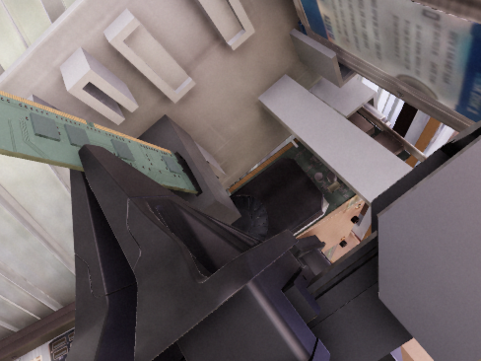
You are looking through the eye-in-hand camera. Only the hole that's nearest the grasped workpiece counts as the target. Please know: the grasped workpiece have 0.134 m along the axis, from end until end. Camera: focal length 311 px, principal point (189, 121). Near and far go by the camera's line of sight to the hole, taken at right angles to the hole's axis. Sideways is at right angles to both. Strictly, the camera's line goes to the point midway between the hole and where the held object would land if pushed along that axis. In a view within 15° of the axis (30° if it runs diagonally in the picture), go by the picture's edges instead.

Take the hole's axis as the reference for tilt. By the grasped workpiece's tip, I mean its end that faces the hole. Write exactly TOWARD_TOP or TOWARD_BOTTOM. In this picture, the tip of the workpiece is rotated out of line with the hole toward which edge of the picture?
TOWARD_TOP
